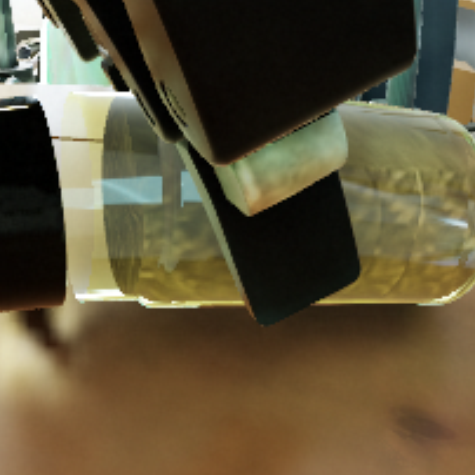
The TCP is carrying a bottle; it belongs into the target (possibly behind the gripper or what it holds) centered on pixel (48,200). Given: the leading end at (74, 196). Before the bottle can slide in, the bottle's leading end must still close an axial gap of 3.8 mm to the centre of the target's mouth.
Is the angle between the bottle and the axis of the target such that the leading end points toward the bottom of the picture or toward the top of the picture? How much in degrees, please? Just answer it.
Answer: 4 degrees up
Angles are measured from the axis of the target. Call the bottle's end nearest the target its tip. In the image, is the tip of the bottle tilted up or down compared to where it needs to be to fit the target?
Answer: up
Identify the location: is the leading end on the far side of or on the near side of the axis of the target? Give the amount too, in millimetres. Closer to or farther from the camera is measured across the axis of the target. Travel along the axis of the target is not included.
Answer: Unclear from this view: probably between 24.0 mm to the near side and 6.0 mm to the near side. I'd look again from closer, or from another side.
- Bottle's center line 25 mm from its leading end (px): (199, 196)
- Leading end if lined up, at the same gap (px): (66, 198)
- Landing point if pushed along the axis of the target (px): (54, 198)
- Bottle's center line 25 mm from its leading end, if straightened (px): (198, 186)
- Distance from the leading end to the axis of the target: 11.1 mm
